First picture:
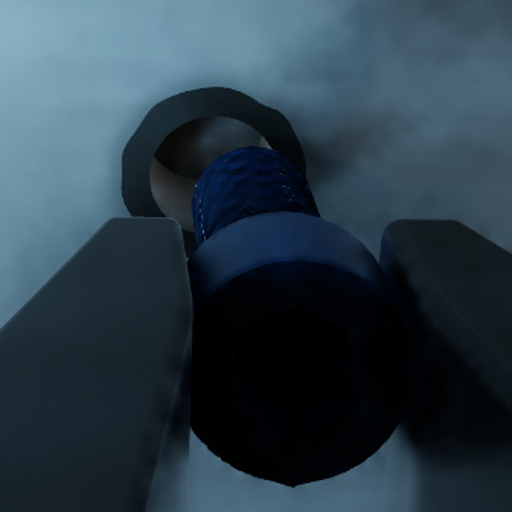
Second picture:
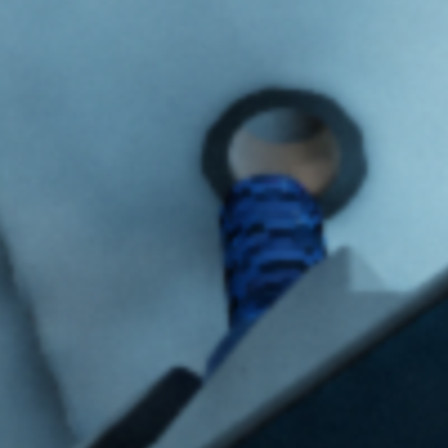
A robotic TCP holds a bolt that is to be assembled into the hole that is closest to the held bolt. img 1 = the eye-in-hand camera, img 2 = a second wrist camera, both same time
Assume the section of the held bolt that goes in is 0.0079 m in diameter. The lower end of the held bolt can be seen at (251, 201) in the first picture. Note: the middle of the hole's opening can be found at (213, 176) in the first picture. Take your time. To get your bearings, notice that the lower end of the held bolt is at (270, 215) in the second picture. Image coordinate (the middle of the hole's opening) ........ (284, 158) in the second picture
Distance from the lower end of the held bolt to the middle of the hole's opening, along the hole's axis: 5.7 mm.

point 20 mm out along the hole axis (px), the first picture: (240, 309)
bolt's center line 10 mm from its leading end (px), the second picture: (279, 294)
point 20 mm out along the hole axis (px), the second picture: (285, 299)
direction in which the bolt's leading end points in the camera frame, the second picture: [-0.03, -0.38, 0.93]
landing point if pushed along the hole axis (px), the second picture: (270, 177)
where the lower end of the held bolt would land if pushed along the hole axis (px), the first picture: (243, 168)
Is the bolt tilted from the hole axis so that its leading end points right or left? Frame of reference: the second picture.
left
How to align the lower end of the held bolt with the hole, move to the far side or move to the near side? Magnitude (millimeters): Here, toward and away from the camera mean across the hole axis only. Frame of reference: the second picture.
2 mm to the near side
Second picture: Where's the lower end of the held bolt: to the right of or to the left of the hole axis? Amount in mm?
1 mm left
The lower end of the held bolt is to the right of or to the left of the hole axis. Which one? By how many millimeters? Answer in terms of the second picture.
1 mm left
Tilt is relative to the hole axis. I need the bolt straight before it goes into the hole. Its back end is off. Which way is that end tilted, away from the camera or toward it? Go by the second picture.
Away from the camera.
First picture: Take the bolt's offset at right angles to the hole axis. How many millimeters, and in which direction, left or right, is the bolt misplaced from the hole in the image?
2 mm, right
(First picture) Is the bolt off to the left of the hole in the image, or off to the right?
It's off to the right.
